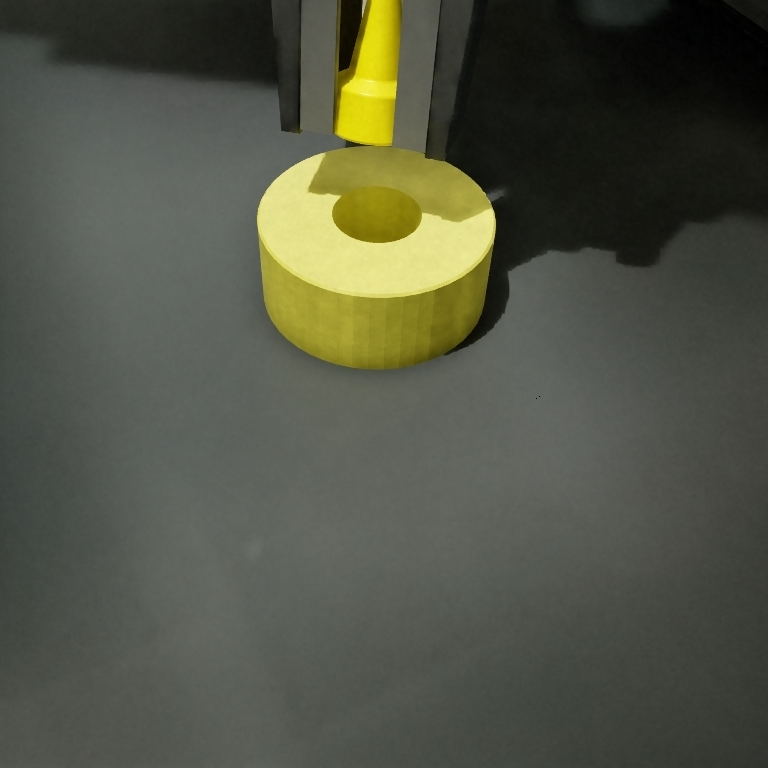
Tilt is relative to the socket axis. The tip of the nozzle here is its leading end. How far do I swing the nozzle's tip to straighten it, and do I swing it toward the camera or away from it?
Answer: 14°, away from the camera
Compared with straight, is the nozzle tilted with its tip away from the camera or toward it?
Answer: It's tilted with its tip toward the camera.
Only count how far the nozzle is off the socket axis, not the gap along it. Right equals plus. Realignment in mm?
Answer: 1.5 mm
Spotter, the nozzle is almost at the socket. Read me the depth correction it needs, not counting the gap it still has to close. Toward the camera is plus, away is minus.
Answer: +8.8 mm
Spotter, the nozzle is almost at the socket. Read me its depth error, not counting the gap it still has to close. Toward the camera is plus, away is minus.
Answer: -8.8 mm
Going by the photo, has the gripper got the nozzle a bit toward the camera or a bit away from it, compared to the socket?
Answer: A bit away from the camera, 8.8 mm.
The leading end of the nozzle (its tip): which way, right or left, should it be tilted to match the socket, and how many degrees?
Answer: Right, 3°
